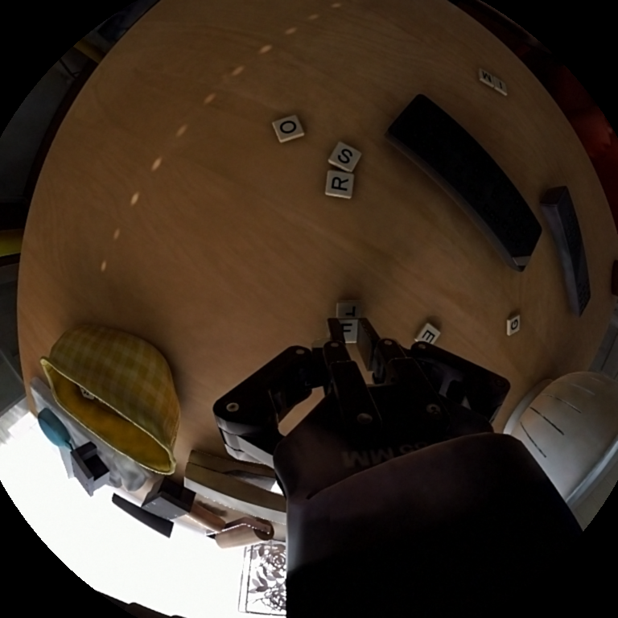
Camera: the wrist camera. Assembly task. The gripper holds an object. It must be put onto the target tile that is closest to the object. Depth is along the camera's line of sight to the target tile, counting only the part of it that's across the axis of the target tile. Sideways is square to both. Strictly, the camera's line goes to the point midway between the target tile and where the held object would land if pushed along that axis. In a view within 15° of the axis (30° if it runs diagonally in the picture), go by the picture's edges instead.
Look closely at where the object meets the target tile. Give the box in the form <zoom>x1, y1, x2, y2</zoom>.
<zoom>290, 280, 390, 380</zoom>
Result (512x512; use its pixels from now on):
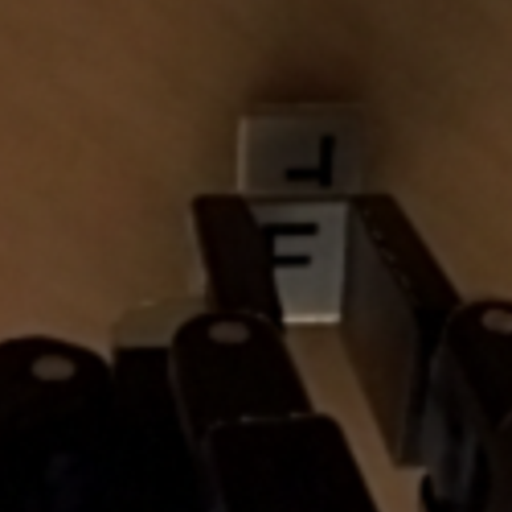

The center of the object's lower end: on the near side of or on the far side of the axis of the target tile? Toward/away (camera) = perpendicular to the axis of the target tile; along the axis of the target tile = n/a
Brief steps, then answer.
Leading end at x=284, y=251, target tile at x=305, y=173
Gap along the axis ≈ 7.0 mm
Pushed straight on, it lands at x=275, y=234
Its miss has a component of 37.5 px to the far side
Scale that way ≈ 6.41 px/mm
Offset = 37.5 / 6.41 = 5.9 mm
So: far side

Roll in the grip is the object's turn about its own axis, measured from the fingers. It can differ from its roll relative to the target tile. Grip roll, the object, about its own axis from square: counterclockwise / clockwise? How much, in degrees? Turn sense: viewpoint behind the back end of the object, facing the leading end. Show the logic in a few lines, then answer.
Across its leading end, its midline runs from x=218, y=252 to x=348, y=249
Square in the fingers, that would run from x=218, y=252 to x=348, y=249
So it's rolled about 0°
So: 0°
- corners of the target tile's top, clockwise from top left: x=242, y=110, x=371, y=108, x=364, y=233, x=239, y=236
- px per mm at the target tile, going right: 6.9
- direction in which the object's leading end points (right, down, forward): [-0.04, -0.28, 0.96]
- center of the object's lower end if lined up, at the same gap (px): x=315, y=187
